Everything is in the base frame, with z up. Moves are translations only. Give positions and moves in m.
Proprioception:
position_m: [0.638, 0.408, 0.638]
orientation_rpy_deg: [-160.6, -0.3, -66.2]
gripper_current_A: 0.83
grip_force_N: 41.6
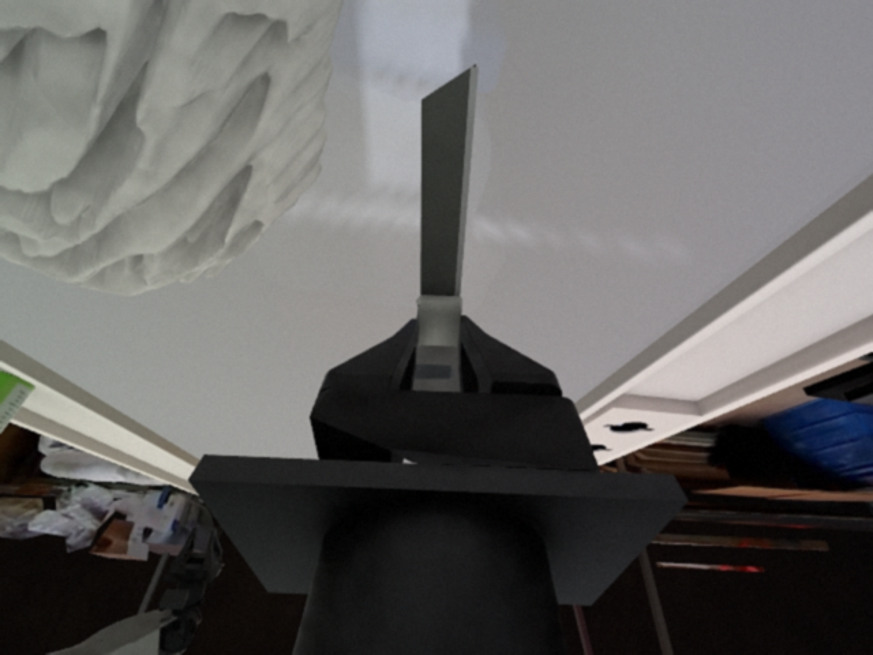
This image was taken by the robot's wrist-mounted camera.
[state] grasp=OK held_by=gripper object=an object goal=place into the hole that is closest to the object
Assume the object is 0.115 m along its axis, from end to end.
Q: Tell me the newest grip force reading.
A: 41.6 N
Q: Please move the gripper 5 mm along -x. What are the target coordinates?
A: [0.633, 0.408, 0.638]
